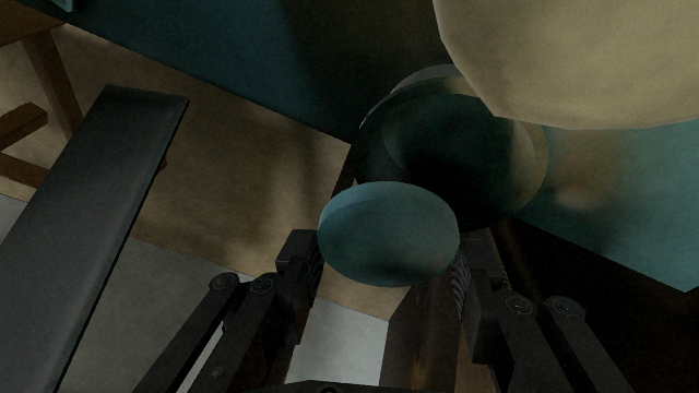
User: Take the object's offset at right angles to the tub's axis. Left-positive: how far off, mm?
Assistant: 16 mm

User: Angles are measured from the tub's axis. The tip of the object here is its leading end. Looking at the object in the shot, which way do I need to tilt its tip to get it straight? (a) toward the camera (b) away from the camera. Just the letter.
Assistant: b

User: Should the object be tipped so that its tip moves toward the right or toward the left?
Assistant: Its tip should move toward the right.
